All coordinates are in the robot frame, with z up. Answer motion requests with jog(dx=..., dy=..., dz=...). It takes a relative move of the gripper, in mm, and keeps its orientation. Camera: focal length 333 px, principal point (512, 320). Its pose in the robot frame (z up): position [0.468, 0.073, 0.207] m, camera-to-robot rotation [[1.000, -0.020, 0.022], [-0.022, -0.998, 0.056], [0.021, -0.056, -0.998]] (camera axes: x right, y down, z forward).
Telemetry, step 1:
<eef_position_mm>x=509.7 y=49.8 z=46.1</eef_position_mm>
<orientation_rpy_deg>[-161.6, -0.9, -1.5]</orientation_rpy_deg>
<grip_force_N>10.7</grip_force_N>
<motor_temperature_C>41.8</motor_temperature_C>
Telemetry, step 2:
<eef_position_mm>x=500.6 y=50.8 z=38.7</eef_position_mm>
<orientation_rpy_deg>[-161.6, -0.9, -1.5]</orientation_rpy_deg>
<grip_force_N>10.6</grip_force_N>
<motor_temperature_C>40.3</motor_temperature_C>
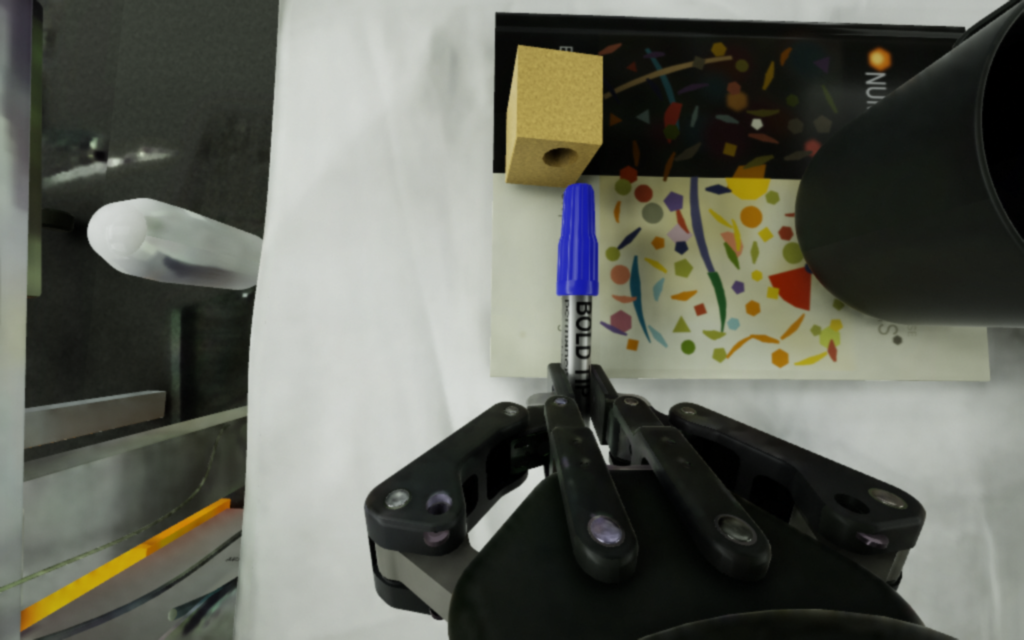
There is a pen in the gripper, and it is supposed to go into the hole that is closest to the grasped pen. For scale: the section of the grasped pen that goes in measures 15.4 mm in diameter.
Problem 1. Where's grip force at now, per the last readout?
10.6 N
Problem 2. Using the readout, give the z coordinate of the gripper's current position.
38.7 mm
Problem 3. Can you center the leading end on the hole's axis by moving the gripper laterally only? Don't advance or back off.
jog(dx=-8.5, dy=0.3, dz=-2.0)
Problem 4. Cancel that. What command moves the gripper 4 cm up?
jog(dx=0.0, dy=0.0, dz=40.0)
